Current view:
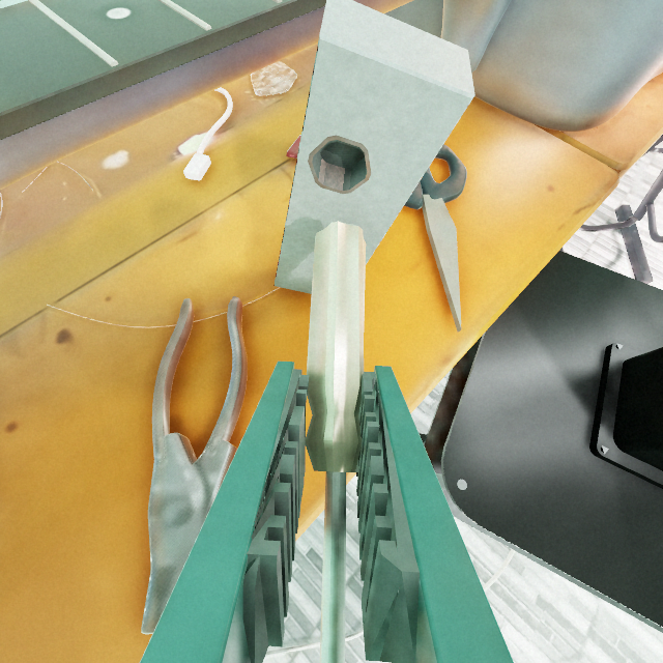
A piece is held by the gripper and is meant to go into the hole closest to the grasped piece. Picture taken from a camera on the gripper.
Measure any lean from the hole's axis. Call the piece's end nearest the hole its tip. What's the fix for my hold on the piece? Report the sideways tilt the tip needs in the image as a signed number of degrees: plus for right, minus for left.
3°
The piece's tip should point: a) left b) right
b
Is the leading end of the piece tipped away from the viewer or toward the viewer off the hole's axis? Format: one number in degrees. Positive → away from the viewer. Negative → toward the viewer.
1
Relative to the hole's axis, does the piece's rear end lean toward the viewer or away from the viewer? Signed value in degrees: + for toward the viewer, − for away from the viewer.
1
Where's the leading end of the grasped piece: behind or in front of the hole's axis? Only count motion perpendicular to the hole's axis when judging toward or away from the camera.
behind
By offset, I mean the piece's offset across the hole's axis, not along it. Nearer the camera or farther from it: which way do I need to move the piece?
Nearer the camera.
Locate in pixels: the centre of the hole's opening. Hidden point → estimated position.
(339, 167)
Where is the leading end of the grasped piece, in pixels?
(341, 232)
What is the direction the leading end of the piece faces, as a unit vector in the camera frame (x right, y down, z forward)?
[0.03, -0.91, 0.41]
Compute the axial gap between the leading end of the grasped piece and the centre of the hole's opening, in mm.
19.1
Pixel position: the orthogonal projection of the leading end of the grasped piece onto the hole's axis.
(334, 213)
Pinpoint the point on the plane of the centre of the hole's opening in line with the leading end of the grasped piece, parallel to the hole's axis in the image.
(345, 188)
